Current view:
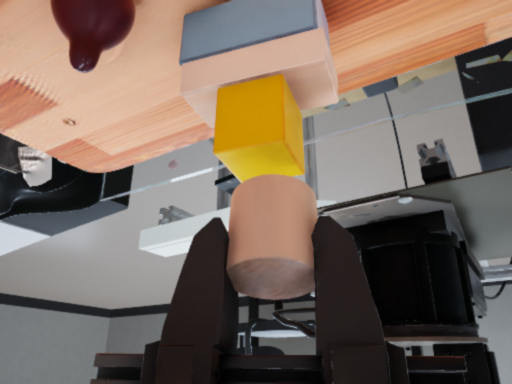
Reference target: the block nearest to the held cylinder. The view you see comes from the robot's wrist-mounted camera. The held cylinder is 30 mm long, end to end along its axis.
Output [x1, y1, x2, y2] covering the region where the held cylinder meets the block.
[170, 40, 470, 340]
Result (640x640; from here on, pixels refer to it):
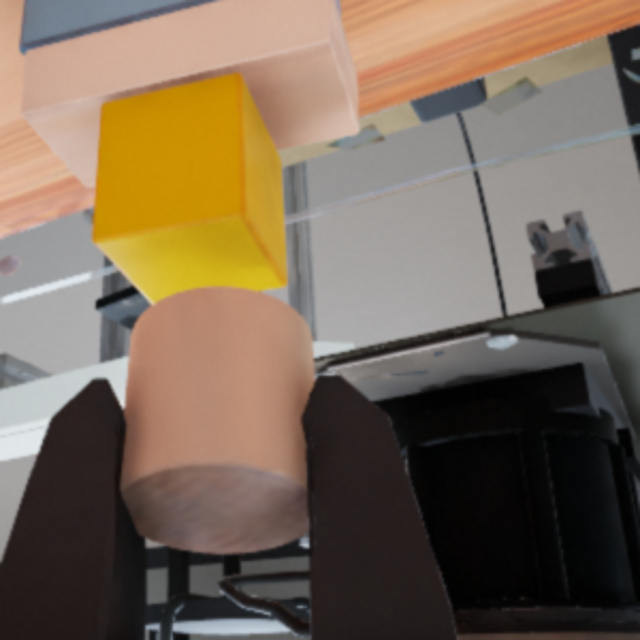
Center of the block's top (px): x=194, y=266
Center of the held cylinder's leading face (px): x=221, y=342
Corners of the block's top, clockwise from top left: x=88, y=242, x=246, y=214, x=289, y=288, x=152, y=308
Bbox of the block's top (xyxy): [88, 214, 289, 308]
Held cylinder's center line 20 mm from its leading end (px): x=219, y=450
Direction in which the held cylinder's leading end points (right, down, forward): [0.04, -0.79, 0.61]
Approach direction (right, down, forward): [0.00, -0.92, 0.40]
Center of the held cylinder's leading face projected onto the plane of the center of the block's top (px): x=219, y=236

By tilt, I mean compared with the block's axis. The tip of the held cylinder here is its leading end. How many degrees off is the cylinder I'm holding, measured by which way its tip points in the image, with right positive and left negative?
1.9°

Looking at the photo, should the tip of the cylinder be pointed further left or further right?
It should be pointed further left.

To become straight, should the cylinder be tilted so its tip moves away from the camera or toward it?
It should be tilted so its tip moves toward the camera.

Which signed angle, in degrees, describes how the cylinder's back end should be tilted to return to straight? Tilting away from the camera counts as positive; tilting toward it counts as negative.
+14.4°

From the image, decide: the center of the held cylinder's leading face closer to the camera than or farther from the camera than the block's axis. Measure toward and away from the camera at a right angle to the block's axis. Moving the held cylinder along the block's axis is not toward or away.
Closer
